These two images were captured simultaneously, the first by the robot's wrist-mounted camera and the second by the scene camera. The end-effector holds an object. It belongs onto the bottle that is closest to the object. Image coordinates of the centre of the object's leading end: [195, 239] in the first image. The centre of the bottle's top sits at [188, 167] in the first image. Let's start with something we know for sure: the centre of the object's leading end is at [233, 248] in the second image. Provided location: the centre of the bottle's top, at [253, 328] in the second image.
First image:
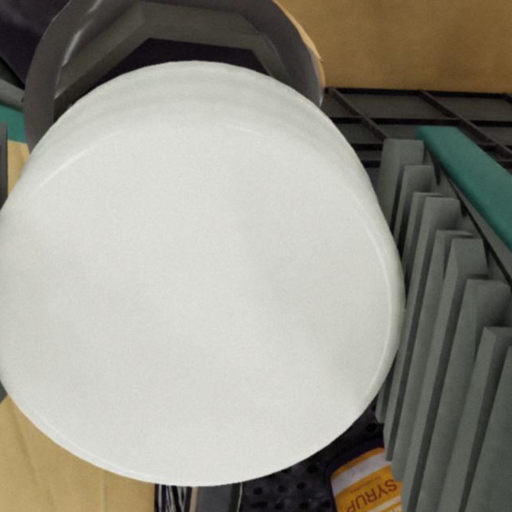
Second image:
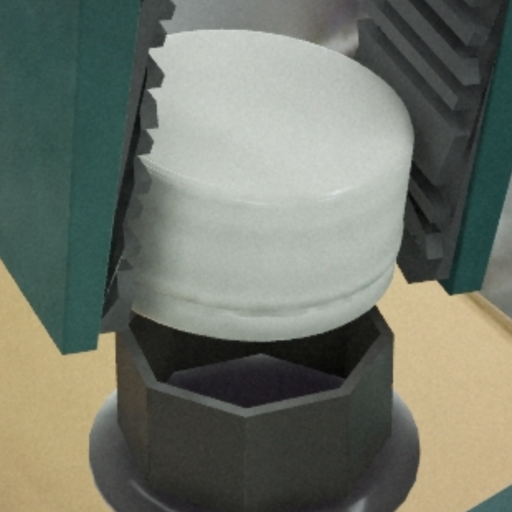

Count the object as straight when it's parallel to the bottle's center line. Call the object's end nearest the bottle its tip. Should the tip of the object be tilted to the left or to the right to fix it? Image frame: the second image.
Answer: The tip should be tilted to the right.

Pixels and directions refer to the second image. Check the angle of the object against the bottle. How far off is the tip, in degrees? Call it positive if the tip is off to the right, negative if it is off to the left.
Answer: -6°

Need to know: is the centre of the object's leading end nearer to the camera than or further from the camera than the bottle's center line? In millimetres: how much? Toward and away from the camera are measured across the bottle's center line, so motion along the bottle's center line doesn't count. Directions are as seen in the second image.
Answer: 4.7 mm further

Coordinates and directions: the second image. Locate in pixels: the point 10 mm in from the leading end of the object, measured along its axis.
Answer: [243, 174]

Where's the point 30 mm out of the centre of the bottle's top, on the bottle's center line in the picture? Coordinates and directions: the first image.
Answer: [222, 296]

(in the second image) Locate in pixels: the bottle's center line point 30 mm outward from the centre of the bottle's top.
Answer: [256, 109]

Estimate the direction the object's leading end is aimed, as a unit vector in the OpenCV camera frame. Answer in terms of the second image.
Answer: [-0.10, 0.82, 0.56]

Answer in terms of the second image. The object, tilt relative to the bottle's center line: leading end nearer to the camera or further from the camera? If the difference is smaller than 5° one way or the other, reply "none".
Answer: none

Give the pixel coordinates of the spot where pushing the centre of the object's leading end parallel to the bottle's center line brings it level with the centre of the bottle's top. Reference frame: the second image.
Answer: [232, 302]

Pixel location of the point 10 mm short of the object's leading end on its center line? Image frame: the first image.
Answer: [193, 282]

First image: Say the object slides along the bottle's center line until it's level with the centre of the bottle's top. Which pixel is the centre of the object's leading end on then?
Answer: [189, 211]

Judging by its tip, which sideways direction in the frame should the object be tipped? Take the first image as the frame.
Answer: Left

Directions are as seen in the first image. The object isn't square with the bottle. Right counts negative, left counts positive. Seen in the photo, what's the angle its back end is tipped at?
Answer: 6°
